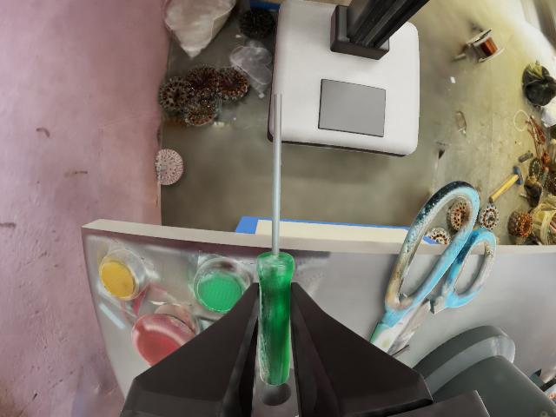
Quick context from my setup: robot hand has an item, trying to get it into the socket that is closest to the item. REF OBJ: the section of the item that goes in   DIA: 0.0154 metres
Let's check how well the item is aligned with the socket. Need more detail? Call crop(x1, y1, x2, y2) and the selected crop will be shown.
crop(220, 287, 350, 417)
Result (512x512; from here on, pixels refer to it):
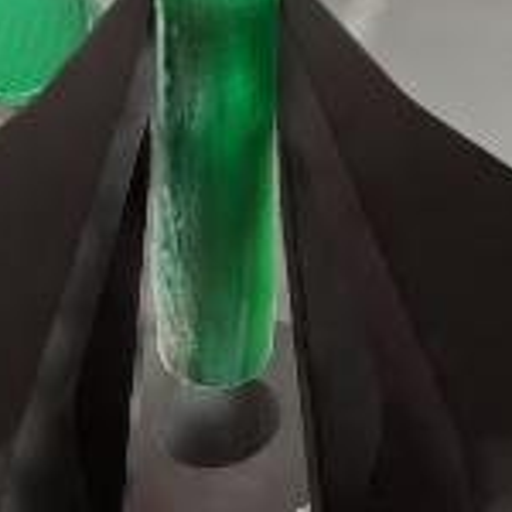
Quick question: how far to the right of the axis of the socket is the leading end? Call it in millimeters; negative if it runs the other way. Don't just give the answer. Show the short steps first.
Leading end at (215, 366), socket at (217, 419)
Gap along the axis ≈ 12.1 mm
Pushed straight in, it lands at (234, 417)
Its miss has a component of 16.3 px to the right
Scale that way ≈ 6.97 px/mm
Offset = 16.3 / 6.97 = 2.3 mm
=> 2.3
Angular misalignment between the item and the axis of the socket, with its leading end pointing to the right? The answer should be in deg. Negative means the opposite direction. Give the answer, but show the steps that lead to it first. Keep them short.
Leading end at (215, 366)
50 mm back along its center line: (217, 71)
If it were straight, that would be at (117, 79)
The difference has a component of 96.7 px to the right
At about 8.89 px/mm, that's 96.7 / 8.89 = 10.9 mm
Its tail end leans asin(10.9 / 50) = 13° that way, so its leading end points to the left
=> -13
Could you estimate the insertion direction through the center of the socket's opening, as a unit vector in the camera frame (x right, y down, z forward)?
[0.21, 0.96, 0.19]
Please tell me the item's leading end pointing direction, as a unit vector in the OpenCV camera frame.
[-0.01, 0.98, 0.19]
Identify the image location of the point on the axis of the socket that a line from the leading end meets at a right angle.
(198, 369)
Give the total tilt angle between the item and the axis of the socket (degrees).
13
